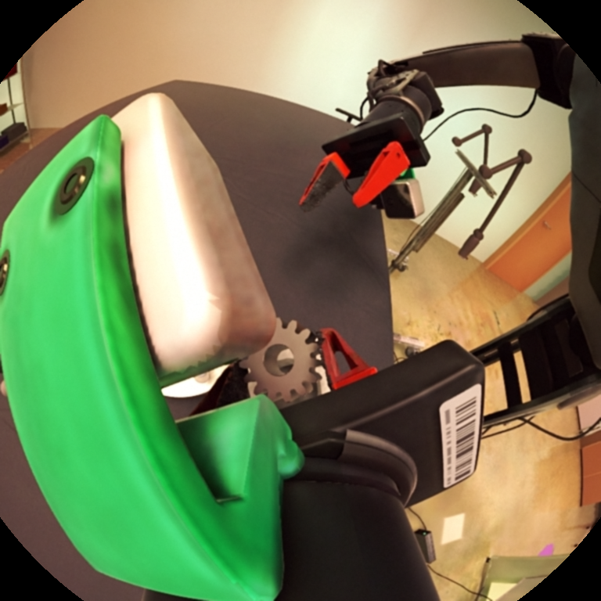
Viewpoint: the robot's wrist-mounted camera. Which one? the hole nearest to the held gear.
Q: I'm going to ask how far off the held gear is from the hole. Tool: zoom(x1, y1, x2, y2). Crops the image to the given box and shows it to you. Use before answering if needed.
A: zoom(200, 260, 380, 440)
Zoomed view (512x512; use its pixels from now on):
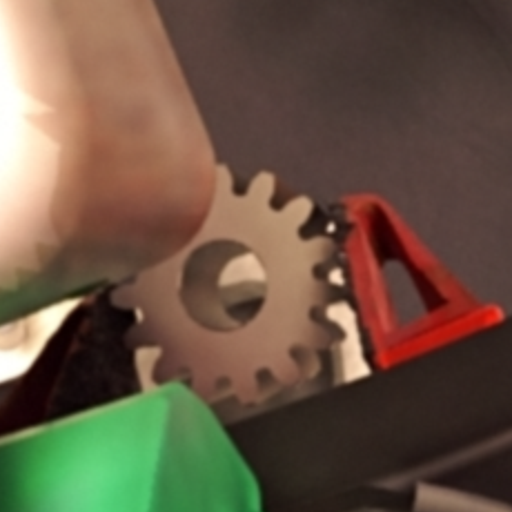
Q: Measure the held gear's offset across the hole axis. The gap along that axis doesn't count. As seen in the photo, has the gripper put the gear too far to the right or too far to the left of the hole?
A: It has put it too far to the right.
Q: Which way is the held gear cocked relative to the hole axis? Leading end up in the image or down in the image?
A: up
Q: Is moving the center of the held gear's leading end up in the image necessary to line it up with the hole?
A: no
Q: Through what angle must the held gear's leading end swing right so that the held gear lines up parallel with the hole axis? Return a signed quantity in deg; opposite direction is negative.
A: 1
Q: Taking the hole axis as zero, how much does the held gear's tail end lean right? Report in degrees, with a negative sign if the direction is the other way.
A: 1
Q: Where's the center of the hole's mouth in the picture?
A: (250, 372)
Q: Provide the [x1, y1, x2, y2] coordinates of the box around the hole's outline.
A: [171, 291, 333, 454]
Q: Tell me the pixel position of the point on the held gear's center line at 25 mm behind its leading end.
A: (222, 285)
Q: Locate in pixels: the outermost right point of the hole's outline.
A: (334, 371)
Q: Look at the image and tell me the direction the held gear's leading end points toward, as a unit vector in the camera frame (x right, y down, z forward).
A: [0.18, 0.26, 0.95]
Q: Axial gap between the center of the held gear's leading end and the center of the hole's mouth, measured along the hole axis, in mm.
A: Unclear from nearly end-on: probably 32 to 52 mm. A look from the side would settle it.
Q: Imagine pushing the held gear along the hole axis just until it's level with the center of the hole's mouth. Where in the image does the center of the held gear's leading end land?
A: (295, 311)
